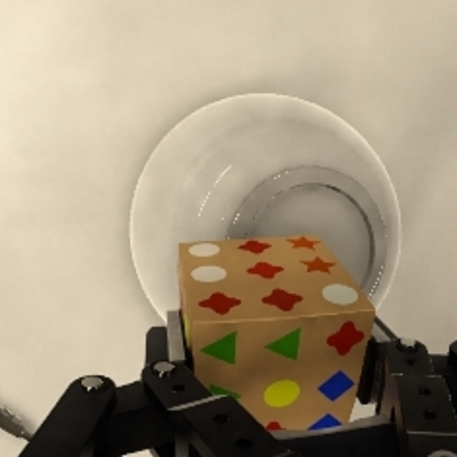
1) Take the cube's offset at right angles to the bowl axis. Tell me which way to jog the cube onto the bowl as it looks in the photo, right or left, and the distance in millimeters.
Right, 29 millimeters
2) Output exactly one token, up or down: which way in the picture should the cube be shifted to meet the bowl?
up
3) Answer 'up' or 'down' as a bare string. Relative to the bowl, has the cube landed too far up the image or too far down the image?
down
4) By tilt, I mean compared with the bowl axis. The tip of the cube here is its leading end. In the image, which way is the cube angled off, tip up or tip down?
Tip up
